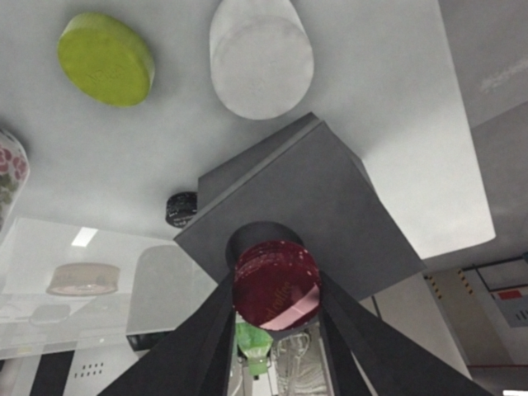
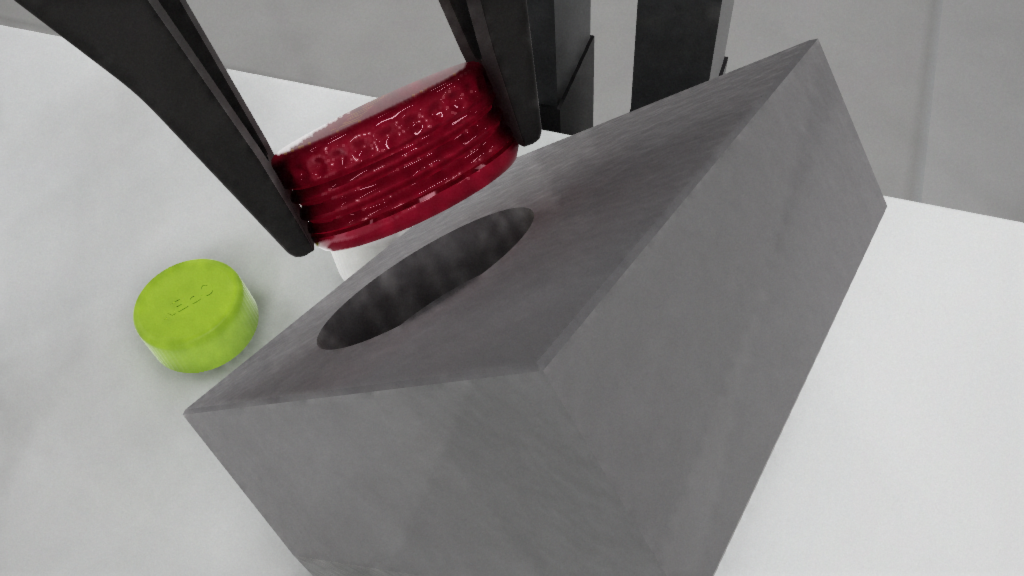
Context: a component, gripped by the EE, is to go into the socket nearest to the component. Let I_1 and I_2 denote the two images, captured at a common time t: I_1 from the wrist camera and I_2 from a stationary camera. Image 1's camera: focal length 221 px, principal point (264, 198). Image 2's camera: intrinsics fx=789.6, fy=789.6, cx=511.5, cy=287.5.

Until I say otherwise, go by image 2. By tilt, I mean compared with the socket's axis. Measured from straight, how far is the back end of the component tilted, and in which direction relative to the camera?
2.8°, toward the camera
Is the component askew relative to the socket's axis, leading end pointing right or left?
Left
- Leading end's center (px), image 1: (275, 271)
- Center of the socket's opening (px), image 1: (265, 257)
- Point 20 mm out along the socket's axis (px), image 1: (261, 284)
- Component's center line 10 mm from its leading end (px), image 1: (276, 287)
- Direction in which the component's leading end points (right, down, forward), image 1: [0.01, -0.39, 0.92]
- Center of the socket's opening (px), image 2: (424, 274)
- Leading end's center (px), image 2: (419, 199)
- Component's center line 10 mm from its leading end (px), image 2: (392, 145)
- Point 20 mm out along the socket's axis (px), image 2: (361, 174)
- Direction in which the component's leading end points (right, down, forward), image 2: [0.40, 0.85, 0.33]
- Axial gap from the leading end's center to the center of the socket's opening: 11.4 mm
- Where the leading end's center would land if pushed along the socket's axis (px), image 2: (453, 255)
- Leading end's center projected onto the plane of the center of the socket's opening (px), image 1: (276, 257)
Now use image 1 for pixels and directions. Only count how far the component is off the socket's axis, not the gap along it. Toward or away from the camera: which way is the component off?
Toward the camera
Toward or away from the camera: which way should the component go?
Away from the camera
